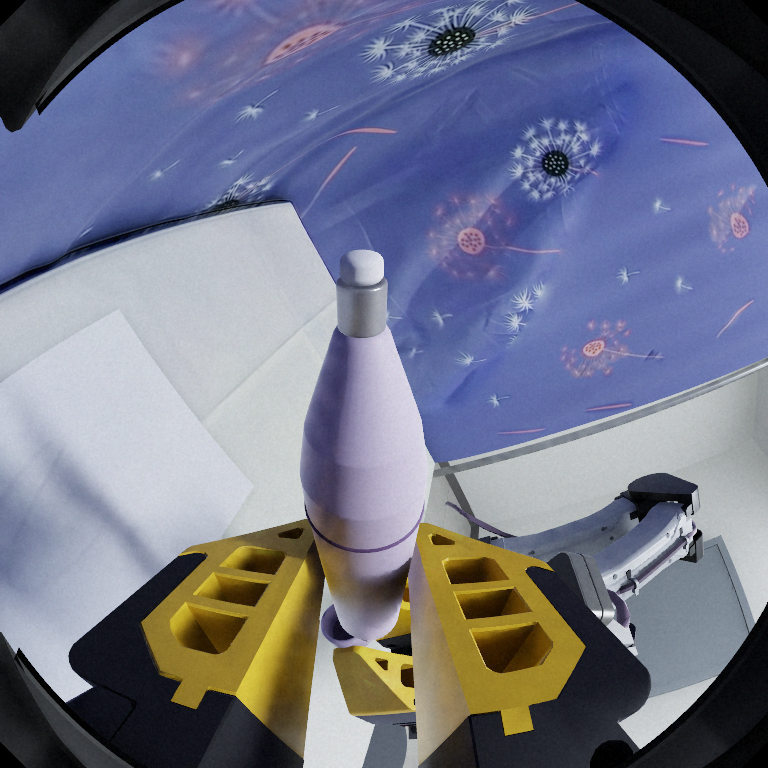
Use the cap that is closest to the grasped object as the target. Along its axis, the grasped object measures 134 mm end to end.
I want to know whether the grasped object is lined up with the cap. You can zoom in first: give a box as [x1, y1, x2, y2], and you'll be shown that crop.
[250, 470, 490, 710]
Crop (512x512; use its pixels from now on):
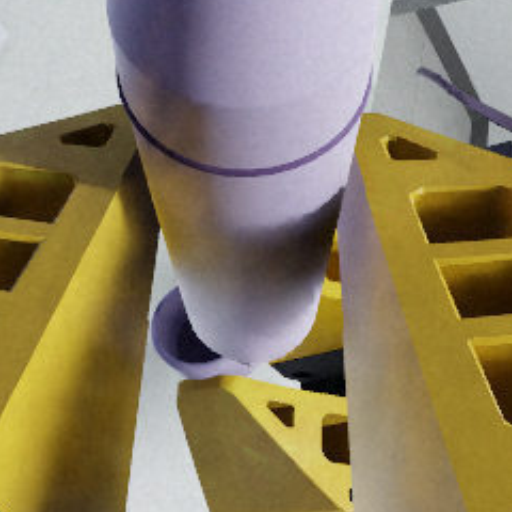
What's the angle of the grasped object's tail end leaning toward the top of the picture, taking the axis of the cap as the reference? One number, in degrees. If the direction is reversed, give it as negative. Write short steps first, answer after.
Leading end at x=252, y=325
50 mm back along its center line: x=249, y=230
If it were straight, that would be at x=150, y=193
The difference has a component of 38.3 px toward the bottom of the picture
At about 6.39 px/mm, that's 38.3 / 6.39 = 6.0 mm
Its tail end leans asin(6.0 / 50) = 7° that way, so its leading end points toward the top of the picture
Final answer: -7
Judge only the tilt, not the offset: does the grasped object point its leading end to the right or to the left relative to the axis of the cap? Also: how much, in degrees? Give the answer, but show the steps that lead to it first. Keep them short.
Leading end at x=252, y=325
50 mm back along its center line: x=249, y=230
If it were straight, that would be at x=150, y=193
The difference has a component of 97.3 px to the right
At about 7.26 px/mm, that's 97.3 / 7.26 = 13.4 mm
Its tail end leans asin(13.4 / 50) = 16° that way, so its leading end points to the left
Final answer: 16 deg left
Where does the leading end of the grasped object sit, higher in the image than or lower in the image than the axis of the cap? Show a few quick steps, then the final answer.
Leading end at x=252, y=325, cap at x=199, y=321
Gap along the axis ≈ 5.1 mm
Pushed straight in, it lands at x=260, y=334
Its miss has a component of 15.8 px toward the bottom of the picture
Scale that way ≈ 4.58 px/mm
Offset = 15.8 / 4.58 = 3.4 mm
Final answer: Lower
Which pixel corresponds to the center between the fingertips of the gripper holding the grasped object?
x=246, y=138
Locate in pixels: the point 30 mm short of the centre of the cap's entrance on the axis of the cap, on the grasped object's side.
x=139, y=256
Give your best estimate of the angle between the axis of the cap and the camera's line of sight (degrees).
29
